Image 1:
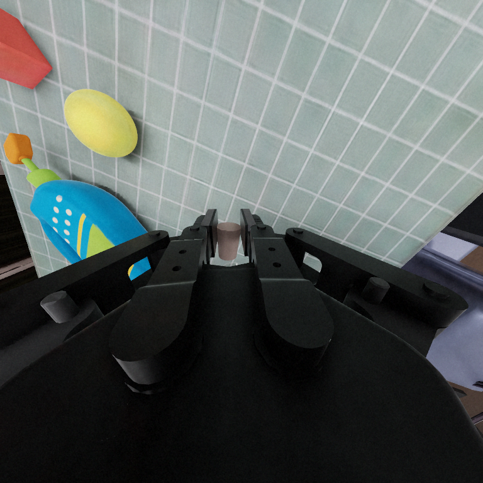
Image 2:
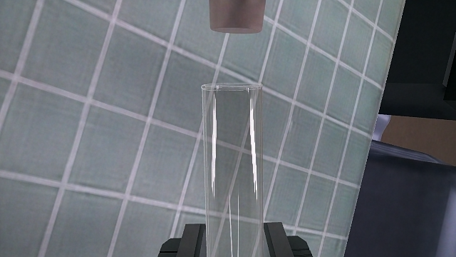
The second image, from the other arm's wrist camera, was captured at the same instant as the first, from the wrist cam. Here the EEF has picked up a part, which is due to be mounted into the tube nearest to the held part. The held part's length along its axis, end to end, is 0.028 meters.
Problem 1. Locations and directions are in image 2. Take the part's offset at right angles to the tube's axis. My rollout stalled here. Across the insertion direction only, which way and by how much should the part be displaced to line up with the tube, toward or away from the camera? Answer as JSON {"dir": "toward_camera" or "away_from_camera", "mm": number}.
{"dir": "away_from_camera", "mm": 6.2}

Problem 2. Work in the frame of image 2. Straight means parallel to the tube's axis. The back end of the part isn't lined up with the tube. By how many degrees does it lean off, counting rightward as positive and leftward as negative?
+4°

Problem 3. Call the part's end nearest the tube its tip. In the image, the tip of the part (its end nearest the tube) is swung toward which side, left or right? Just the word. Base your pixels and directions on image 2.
left

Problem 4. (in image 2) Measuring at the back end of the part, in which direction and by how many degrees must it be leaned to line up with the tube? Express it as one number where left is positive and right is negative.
+4°

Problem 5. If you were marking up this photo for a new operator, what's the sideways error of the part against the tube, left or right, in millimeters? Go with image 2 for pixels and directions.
Right, 1.5 mm

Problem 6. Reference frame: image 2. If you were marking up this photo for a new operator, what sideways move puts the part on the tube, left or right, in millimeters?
Left, 1.5 mm

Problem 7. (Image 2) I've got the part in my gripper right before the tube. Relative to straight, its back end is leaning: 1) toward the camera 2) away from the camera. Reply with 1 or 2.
2

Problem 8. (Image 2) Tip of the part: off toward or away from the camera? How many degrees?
Toward, 3°
